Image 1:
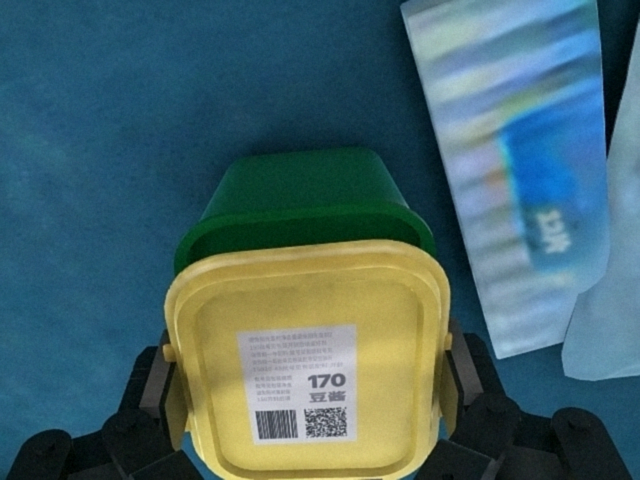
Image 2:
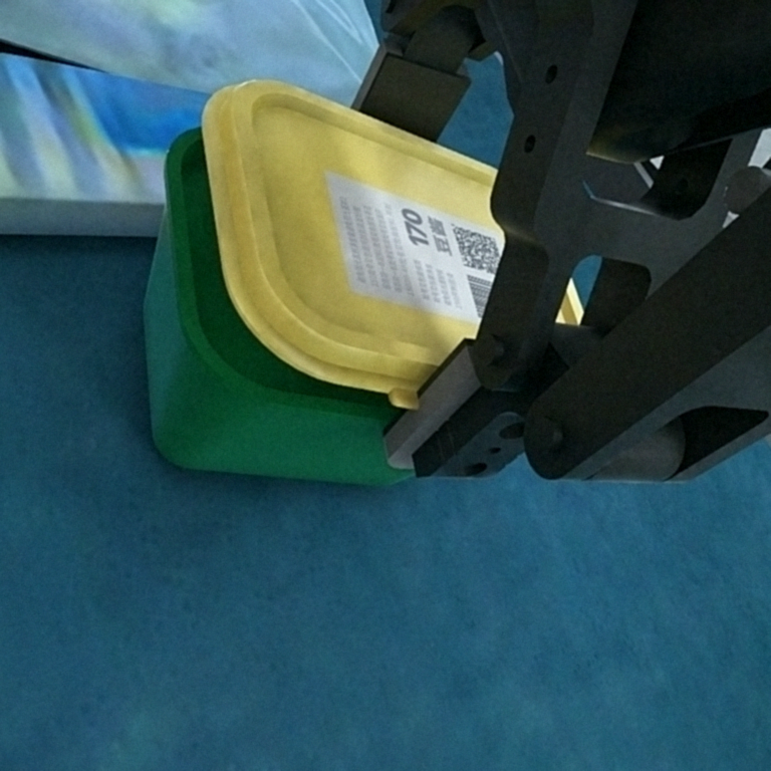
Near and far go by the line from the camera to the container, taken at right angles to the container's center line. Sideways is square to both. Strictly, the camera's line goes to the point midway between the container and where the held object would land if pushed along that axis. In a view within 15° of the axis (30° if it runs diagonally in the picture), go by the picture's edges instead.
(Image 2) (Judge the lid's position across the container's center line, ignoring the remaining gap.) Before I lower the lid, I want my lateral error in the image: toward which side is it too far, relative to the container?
The right.
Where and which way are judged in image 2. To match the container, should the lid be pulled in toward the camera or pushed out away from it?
Pulled in
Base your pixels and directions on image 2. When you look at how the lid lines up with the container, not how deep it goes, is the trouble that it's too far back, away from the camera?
Yes
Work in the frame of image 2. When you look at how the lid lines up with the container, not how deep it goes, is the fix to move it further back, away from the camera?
No
